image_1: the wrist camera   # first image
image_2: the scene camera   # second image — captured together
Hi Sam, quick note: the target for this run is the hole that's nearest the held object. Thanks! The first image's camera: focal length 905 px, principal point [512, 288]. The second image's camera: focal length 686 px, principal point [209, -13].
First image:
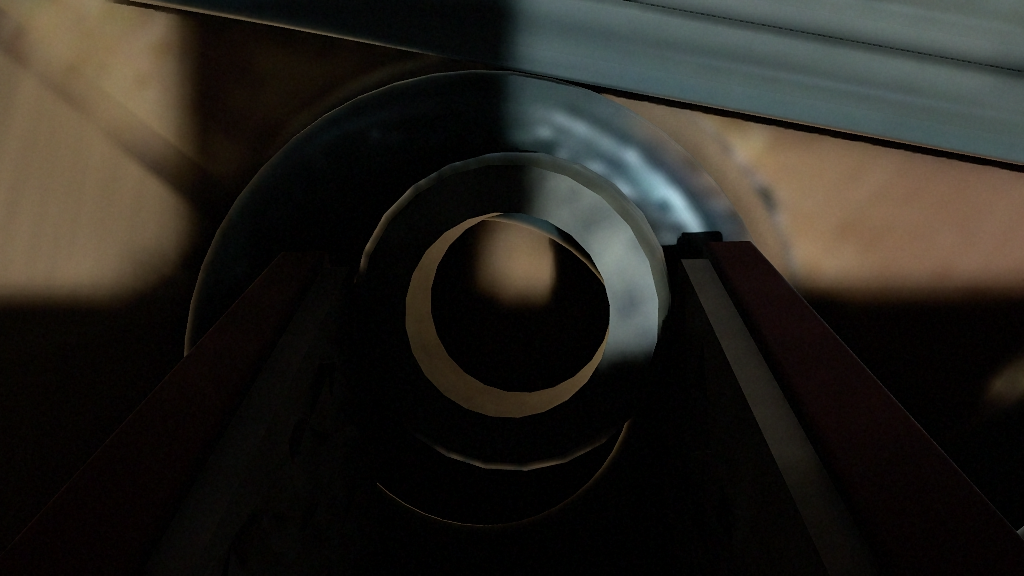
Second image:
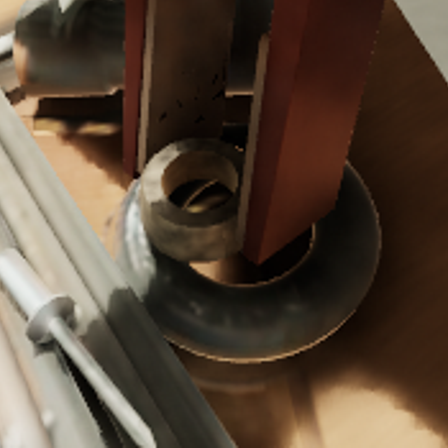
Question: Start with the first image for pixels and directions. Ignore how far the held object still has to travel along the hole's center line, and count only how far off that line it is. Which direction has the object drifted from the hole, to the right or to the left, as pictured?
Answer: It has drifted to the right.

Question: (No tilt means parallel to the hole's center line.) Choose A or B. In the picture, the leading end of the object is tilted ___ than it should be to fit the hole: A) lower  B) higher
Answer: B

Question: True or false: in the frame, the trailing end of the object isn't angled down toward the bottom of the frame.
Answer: False

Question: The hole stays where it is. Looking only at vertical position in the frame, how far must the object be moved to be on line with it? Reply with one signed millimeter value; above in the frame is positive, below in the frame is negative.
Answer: -6.8 mm

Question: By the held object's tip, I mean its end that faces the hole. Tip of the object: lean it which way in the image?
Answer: Left

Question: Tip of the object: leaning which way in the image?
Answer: Right

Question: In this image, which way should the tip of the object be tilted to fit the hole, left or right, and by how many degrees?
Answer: Left, 2 degrees
